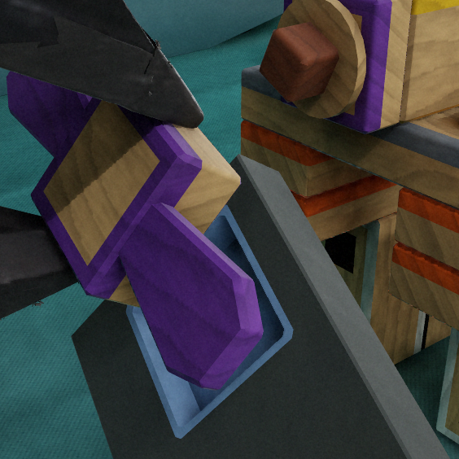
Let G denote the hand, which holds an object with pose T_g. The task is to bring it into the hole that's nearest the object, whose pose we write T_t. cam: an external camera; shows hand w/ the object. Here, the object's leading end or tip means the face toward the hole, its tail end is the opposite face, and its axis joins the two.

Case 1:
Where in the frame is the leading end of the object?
[160, 200]
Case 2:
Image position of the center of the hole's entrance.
[201, 320]
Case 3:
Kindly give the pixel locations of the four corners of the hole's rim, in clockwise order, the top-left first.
[222, 211], [286, 332], [179, 430], [130, 309]
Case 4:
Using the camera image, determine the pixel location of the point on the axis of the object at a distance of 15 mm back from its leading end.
[100, 178]
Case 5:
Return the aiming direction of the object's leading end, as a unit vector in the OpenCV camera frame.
[0.69, 0.20, 0.70]
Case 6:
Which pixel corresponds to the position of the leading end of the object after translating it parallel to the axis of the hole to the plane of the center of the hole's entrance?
[243, 230]
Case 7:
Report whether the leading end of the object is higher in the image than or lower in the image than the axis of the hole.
Higher
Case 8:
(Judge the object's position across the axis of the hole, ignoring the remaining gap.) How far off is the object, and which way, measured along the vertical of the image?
21.0 mm toward the top
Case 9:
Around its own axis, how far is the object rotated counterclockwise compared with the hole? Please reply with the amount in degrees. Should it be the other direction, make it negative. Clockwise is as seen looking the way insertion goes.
9
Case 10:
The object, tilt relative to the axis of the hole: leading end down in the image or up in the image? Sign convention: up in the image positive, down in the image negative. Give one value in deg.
0
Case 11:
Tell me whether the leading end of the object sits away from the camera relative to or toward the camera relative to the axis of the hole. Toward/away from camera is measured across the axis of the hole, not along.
Toward
